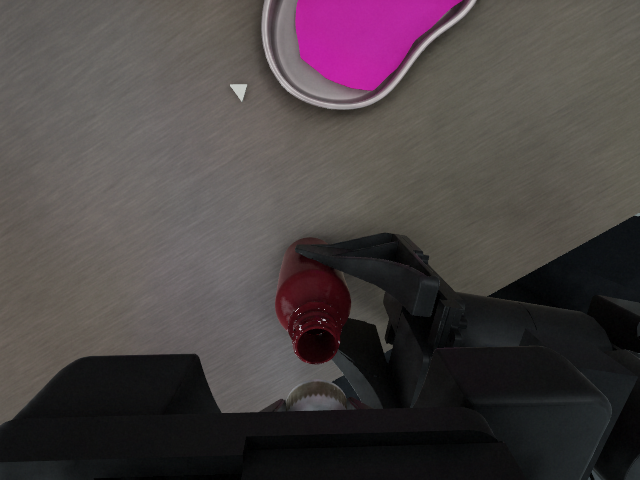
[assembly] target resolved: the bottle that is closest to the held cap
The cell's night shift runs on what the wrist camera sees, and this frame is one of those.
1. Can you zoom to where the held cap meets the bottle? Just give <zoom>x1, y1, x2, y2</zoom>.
<zoom>200, 290, 380, 470</zoom>
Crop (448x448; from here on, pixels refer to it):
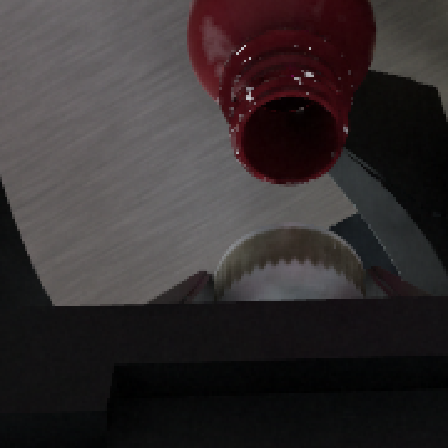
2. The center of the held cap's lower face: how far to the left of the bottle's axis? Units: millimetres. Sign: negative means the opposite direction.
2.4
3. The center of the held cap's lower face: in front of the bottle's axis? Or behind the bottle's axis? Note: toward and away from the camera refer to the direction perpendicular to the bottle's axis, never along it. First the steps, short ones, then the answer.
Leading end at (289, 288), bottle at (290, 139)
Gap along the axis ≈ 25.4 mm
Pushed straight on, it lands at (284, 201)
Its miss has a component of 61.2 px away from the viewer
Scale that way ≈ 3.86 px/mm
Offset = 61.2 / 3.86 = 15.9 mm
=> behind
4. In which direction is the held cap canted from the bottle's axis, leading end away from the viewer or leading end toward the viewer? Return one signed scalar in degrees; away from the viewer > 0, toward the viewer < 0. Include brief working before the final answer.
Leading end at (289, 288)
10 mm back along its center line: (291, 329)
If it were straight, that would be at (292, 331)
The difference has a component of 1.4 px toward the viewer
At about 4.43 px/mm, that's 1.4 / 4.43 = 0.3 mm
Its rear end leans asin(0.3 / 10) = 2° that way, so its leading end points away from the viewer
=> 2
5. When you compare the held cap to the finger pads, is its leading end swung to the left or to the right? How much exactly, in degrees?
Hard to tell from this view: probably between 29 degrees left and 15 degrees right. A closer look or another angle would help.
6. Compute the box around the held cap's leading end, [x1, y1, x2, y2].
[211, 221, 366, 352]
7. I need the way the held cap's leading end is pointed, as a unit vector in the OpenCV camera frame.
[-0.04, -0.23, 0.97]
